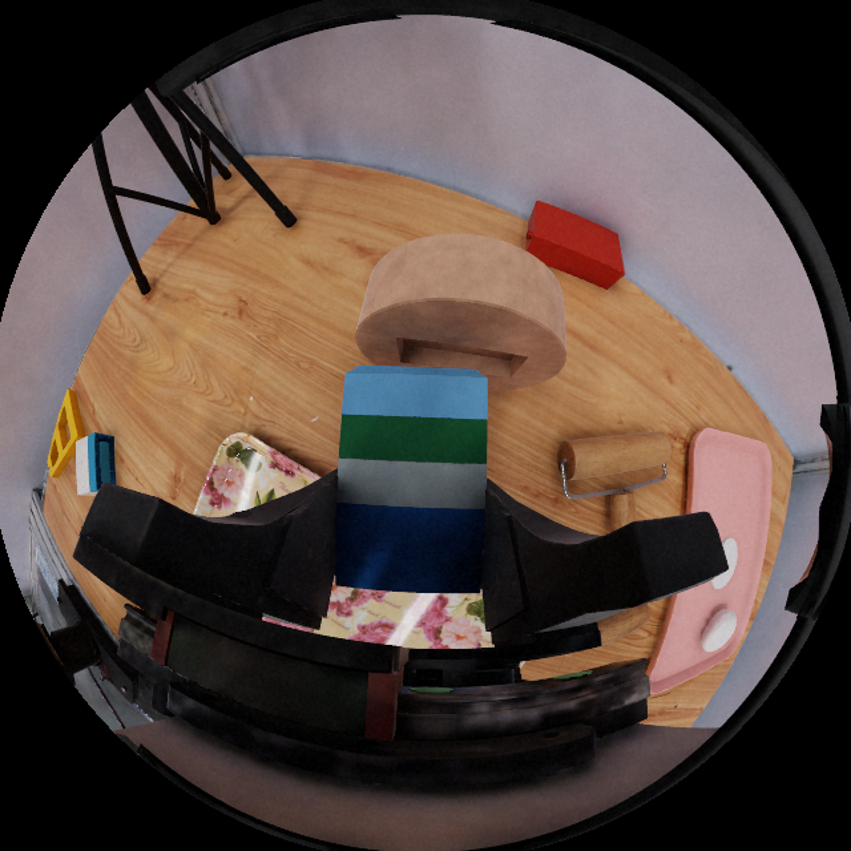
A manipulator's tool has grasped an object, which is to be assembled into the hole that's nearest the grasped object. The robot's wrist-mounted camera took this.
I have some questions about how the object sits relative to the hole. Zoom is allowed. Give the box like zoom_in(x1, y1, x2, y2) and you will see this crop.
zoom_in(150, 280, 600, 730)
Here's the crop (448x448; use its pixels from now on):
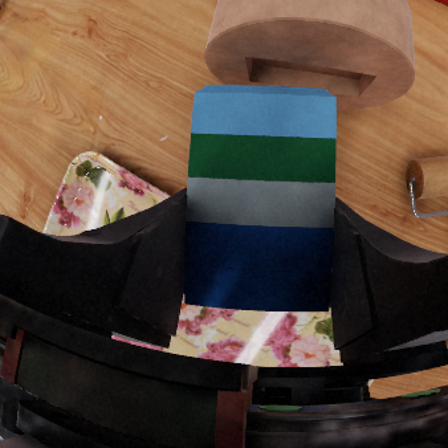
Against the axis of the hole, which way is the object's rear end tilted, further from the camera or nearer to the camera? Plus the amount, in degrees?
0°
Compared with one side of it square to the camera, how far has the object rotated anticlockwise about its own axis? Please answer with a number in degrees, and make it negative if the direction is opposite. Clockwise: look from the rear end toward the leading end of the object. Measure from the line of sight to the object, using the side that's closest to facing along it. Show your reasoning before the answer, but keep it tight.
Across its leading end, its midline runs from (207, 93) to (325, 97)
Square to the camera, that would run from (207, 92) to (325, 98)
So it's rolled about 2° anticlockwise
So: 2
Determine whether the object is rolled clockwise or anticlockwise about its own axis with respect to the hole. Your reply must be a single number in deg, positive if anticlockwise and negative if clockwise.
1
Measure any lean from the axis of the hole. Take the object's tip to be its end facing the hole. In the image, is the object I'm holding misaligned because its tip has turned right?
No
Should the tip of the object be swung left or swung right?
It should be swung right.
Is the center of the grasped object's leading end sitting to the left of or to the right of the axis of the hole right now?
Left
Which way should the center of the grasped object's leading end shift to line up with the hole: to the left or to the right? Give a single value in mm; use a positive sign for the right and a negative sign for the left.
20.5
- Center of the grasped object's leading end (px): (266, 94)
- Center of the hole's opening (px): (308, 78)
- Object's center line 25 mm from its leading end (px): (263, 144)
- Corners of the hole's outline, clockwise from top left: (245, 56), (377, 76), (358, 97), (249, 81)
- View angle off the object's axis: 71°
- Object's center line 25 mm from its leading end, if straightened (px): (258, 143)
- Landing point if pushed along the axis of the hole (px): (270, 68)
